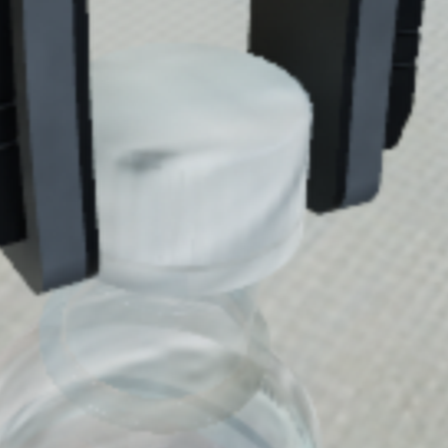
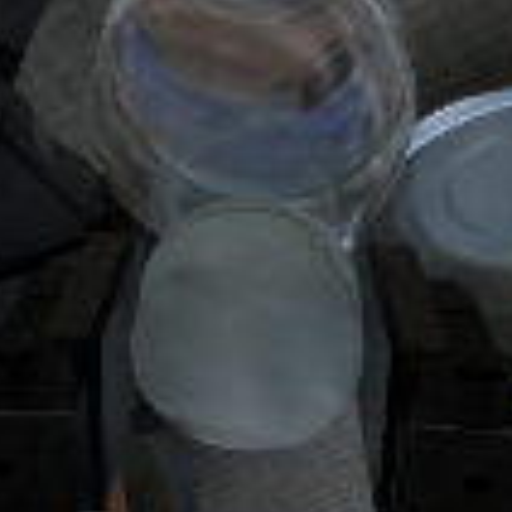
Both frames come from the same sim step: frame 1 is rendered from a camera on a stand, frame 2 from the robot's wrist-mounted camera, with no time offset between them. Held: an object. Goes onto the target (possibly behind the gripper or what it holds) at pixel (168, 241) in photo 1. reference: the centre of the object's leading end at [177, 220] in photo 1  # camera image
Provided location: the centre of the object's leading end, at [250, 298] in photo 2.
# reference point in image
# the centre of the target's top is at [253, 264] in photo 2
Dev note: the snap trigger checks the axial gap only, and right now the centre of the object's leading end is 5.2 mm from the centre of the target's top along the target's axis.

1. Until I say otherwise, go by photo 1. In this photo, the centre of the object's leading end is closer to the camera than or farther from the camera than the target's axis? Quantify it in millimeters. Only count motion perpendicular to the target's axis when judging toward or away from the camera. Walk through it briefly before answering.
Photo 1: leading end at [177, 220], target at [168, 241]
Photo 2: leading end at [250, 298], target at [253, 264]
Let g be the gap along the axis, d the offset away from photo 1's camera, and s the offset to the right in photo 1
s ≈ 0.7 mm
In photo 1 it looks 2.6 mm out along the axis: 0.76 g + 0.65 d = 2.6
In photo 2 it looks 4.8 mm out along the axis: 0.6 g - 0.66 d + 0.45 s = 4.8
Solving: g = 5.2 mm, d = -2.1 mm
So: closer, 2.1 mm
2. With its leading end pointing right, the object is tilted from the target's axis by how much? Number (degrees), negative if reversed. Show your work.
Leading end at [177, 220]
10 mm back along its center line: [179, 145]
If it were straight, that would be at [189, 152]
The difference has a component of 11.5 px left
At about 8.59 px/mm, that's 11.5 / 8.59 = 1.3 mm
Its tail end leans asin(1.3 / 10) = 7° that way, so its leading end points right
So: 7
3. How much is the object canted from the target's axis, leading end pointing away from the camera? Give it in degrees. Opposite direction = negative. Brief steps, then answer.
If it were straight, the object would be seen about 50° from end-on
It's seen about 58° from end-on
Its tail end leans 58 - 50 = 8° farther from the camera, so its leading end points closer to the camera
So: -8
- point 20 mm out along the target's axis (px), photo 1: [191, 106]
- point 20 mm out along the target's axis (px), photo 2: [254, 358]
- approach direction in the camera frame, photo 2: [-0.02, -0.46, 0.89]
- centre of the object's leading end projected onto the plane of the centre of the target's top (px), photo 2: [249, 276]
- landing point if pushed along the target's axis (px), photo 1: [172, 252]
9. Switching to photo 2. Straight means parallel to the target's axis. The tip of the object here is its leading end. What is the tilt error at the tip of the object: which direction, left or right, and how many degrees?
Right, 2°
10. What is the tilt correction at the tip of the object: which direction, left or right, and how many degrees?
Left, 2°
